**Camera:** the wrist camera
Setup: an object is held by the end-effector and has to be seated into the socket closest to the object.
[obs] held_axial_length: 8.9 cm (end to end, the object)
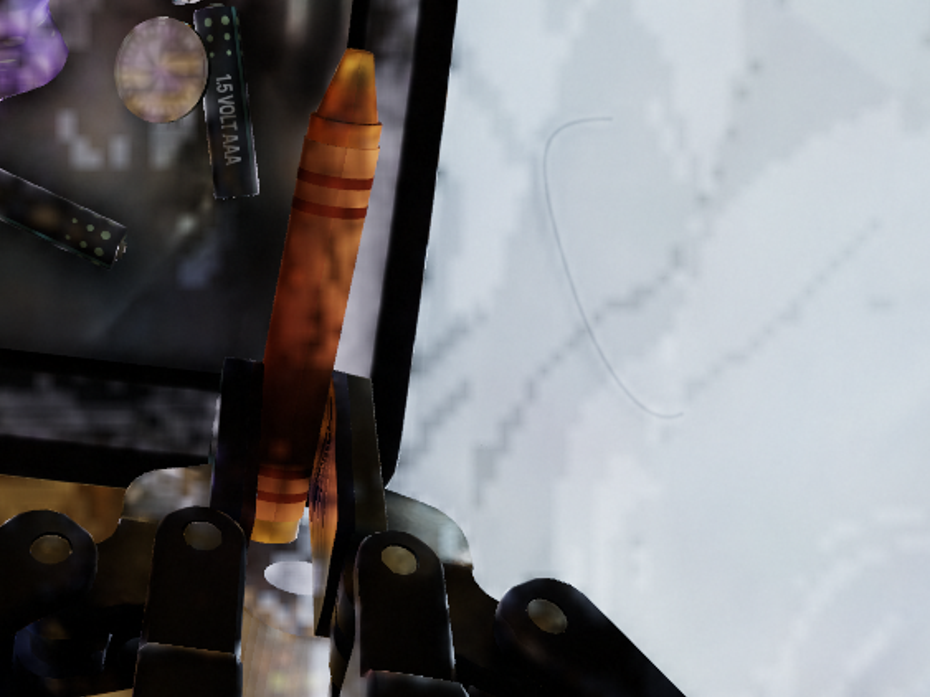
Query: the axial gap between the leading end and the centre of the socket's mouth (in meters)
0.0131 m
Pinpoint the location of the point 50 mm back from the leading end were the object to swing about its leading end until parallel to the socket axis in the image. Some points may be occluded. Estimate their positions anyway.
(309, 297)
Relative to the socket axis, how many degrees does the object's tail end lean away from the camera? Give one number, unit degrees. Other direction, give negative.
6
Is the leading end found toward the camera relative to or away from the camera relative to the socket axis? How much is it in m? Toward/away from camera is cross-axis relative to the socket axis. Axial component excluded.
Toward, 0.0049 m
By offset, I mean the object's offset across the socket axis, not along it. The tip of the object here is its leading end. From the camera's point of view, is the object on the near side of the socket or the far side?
The near side.
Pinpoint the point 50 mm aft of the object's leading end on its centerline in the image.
(314, 282)
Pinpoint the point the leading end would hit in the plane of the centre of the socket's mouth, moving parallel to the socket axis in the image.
(254, 588)
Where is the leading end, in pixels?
(264, 534)
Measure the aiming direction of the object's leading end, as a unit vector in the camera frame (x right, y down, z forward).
[-0.16, 0.92, 0.35]
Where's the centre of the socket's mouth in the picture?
(301, 577)
